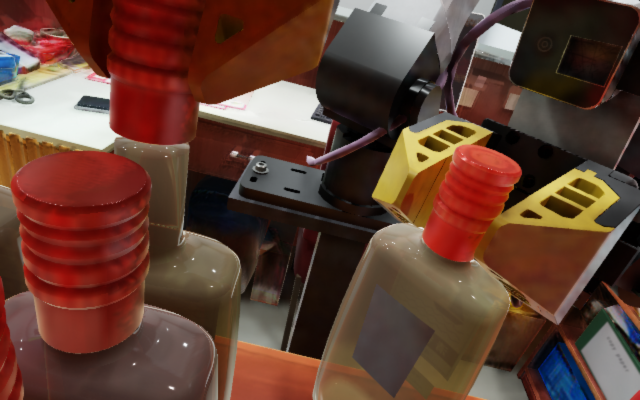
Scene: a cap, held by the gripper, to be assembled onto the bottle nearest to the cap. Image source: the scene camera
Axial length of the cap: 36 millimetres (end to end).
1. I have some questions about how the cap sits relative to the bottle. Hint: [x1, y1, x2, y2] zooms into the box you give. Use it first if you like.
[40, 0, 270, 230]
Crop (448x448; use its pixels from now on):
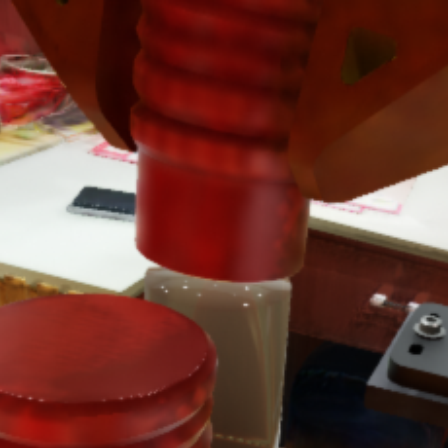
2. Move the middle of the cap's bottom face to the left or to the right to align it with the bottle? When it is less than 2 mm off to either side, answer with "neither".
neither
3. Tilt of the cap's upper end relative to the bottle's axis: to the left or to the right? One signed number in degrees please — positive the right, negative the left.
2
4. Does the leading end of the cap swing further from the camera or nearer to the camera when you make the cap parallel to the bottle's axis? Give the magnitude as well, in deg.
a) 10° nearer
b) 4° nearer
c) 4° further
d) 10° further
c
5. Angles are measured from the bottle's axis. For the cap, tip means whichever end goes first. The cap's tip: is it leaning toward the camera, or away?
toward
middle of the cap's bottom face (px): (221,256)
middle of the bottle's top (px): (220,279)
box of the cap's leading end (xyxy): [134, 229, 302, 286]
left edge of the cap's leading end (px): (134,245)
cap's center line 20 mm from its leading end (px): (234,101)
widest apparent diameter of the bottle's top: 148 px
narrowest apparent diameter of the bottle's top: 59 px
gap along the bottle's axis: 3.6 mm
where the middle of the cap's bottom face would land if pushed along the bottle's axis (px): (221,280)
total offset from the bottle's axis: 0.3 mm
